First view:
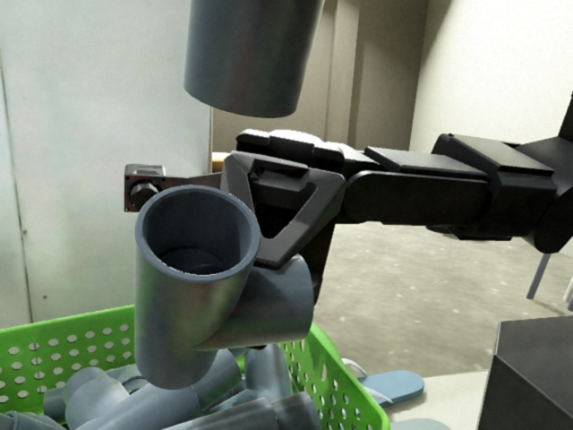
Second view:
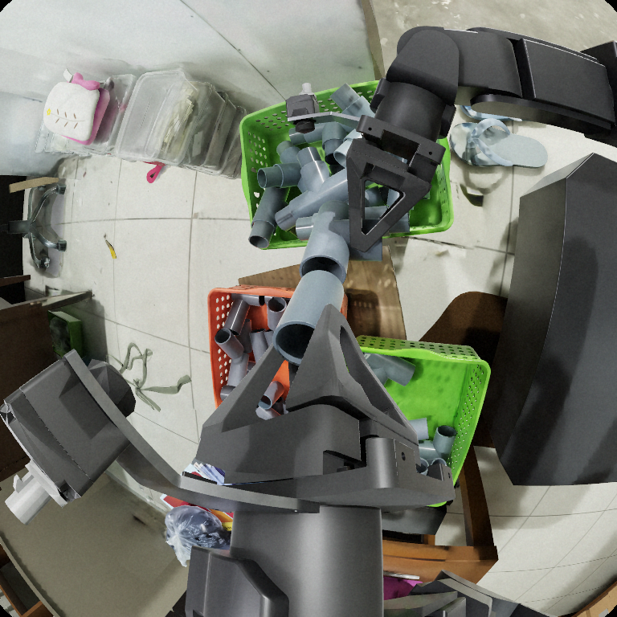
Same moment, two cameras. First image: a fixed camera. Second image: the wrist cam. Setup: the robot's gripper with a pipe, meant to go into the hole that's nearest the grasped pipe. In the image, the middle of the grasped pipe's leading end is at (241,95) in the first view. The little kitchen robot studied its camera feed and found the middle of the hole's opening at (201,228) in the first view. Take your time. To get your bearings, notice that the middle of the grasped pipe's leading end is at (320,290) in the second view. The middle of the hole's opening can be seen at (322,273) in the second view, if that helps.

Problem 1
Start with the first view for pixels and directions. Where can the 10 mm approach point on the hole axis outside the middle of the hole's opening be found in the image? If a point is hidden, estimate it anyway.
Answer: (205,206)
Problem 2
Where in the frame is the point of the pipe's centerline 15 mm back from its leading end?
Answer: (251,36)
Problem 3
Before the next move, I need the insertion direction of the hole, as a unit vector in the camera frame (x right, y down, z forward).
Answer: [-0.29, 0.65, 0.71]
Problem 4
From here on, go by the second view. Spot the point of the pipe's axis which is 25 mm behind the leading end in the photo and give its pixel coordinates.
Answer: (313,311)
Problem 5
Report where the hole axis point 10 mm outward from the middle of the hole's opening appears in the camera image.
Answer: (320,282)
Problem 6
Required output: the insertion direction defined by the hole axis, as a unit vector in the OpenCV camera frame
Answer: [0.19, -0.73, 0.66]
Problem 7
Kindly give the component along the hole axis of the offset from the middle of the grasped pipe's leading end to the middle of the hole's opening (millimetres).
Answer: 37.3 mm
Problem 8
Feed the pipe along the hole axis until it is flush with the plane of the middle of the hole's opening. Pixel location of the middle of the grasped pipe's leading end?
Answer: (328,257)
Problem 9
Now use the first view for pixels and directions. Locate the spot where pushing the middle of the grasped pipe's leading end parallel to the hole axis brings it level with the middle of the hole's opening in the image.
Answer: (218,190)
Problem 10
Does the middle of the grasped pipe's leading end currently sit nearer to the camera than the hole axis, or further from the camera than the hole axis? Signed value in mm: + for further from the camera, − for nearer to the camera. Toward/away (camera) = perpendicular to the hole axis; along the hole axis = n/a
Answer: 17.5
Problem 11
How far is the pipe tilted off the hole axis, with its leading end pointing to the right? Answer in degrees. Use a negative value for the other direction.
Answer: 3
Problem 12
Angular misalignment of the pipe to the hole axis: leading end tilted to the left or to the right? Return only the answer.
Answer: Right
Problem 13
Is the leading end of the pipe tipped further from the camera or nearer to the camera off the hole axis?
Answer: Nearer
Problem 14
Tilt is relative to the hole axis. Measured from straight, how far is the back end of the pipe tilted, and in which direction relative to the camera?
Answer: 14°, away from the camera
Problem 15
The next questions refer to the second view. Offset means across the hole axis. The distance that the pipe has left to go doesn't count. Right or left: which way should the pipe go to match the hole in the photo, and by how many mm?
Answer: Left, 1.8 mm
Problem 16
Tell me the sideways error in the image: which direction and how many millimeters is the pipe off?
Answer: Right, 1.8 mm
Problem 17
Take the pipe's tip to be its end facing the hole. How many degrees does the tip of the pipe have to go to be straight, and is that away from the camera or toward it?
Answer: 14°, toward the camera
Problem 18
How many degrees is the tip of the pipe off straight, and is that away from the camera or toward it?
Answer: 14°, away from the camera
